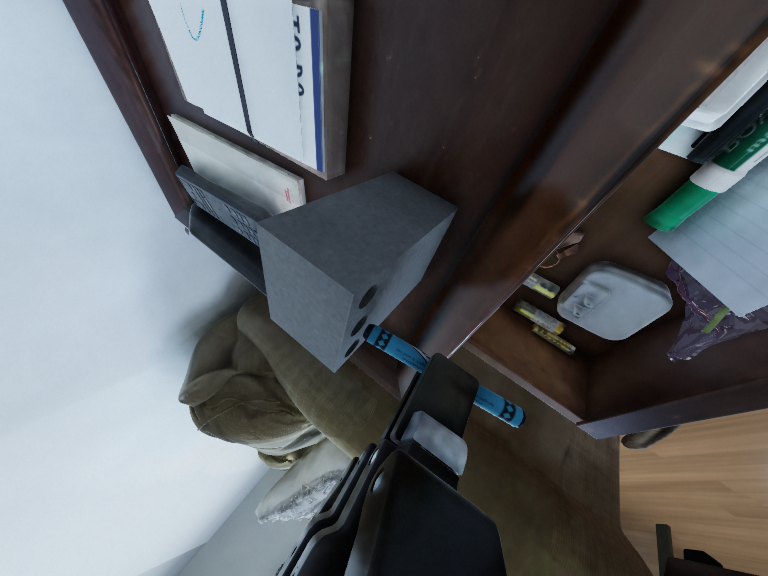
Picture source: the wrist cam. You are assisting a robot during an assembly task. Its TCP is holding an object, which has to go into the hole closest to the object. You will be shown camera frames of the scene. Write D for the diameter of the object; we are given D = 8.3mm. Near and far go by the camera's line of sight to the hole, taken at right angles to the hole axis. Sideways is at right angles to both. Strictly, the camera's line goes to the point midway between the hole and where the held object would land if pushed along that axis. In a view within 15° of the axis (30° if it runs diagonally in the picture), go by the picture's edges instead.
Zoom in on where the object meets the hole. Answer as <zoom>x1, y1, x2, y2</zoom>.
<zoom>330, 300, 430, 400</zoom>
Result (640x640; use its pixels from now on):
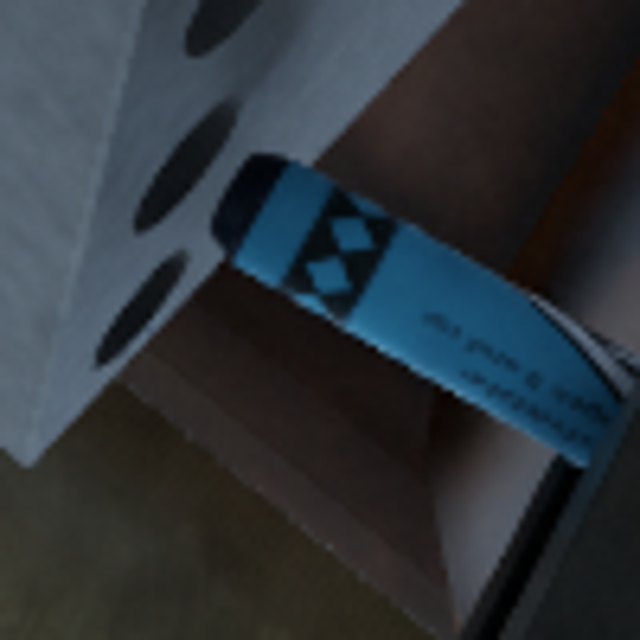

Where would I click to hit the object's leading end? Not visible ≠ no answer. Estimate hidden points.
[224, 188]

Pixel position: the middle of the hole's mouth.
[188, 164]

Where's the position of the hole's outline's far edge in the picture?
[202, 176]

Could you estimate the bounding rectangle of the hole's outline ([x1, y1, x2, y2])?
[132, 95, 241, 234]

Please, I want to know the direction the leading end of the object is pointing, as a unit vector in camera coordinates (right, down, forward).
[-0.87, -0.49, 0.06]

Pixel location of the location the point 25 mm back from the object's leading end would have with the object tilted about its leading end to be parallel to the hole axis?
[520, 415]

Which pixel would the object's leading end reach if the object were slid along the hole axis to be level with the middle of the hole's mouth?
[196, 166]

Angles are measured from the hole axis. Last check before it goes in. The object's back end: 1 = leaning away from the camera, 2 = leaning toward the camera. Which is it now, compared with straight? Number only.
1

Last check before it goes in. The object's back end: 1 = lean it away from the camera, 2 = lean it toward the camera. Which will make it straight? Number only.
2
